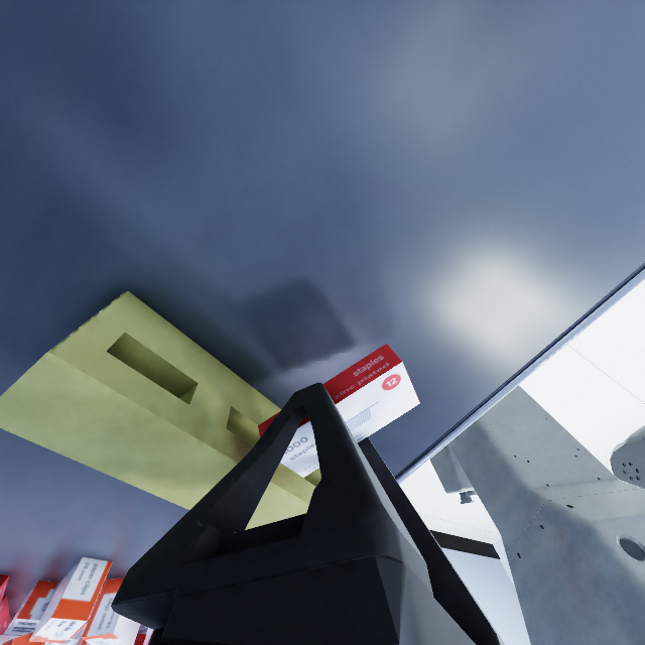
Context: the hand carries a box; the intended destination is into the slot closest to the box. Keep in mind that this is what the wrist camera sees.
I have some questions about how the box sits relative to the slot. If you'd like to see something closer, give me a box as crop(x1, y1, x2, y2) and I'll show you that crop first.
crop(160, 290, 450, 580)
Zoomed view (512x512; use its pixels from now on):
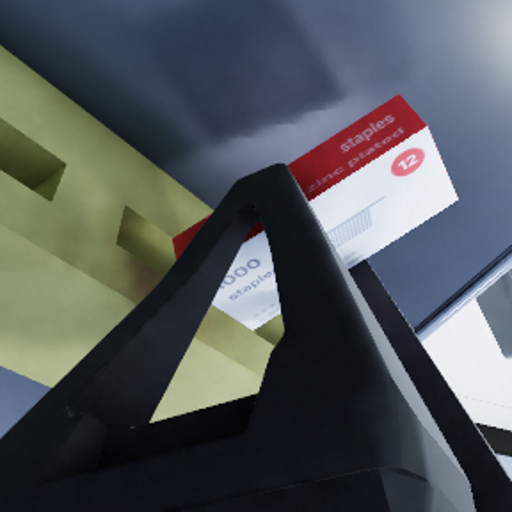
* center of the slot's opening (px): (169, 255)
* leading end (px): (213, 287)
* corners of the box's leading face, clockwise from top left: (170, 238), (240, 289), (252, 331), (179, 284)
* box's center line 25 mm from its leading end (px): (294, 236)
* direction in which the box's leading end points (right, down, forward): [-0.84, 0.54, 0.00]
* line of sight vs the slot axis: 55°
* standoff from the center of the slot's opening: 12.0 mm
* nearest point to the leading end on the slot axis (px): (200, 235)
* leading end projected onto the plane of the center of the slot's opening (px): (179, 308)
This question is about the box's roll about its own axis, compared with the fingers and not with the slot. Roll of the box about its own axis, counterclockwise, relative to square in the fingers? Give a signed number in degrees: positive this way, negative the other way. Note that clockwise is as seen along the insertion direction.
15
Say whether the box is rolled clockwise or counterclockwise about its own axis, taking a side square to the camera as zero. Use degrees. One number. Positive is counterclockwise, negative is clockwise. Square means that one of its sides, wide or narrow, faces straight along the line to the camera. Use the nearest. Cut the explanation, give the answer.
-33
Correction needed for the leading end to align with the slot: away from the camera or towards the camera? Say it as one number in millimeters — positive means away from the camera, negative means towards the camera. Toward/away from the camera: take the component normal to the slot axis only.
5.8
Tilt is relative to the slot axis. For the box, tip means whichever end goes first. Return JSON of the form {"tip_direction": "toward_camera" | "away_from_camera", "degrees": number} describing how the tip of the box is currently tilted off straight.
{"tip_direction": "toward_camera", "degrees": 13}
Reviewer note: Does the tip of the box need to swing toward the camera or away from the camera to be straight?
The tip needs to swing 13° away from the camera.
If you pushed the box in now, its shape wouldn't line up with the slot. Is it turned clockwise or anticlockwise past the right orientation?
It's turned anticlockwise past it.
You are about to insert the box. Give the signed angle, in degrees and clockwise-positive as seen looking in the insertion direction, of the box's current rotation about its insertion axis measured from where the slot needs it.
-11°
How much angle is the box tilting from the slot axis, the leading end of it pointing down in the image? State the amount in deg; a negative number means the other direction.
0
